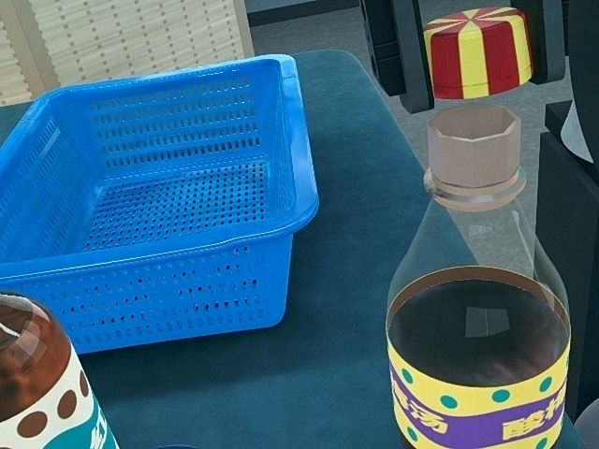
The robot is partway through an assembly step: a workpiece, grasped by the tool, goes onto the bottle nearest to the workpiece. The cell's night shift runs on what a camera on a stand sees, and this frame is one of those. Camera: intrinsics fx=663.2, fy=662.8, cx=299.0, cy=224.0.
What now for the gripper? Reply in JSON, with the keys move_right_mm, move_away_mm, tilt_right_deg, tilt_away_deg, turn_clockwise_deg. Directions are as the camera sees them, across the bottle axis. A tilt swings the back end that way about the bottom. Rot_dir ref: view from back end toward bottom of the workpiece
{"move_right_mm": -1.1, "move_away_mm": -10.7, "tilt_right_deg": 5, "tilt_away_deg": -5, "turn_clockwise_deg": 0}
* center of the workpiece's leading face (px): (476, 80)
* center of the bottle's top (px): (473, 121)
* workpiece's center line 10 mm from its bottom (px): (473, 47)
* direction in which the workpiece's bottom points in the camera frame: [0.22, 0.87, 0.44]
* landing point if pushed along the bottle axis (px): (476, 105)
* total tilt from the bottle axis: 7°
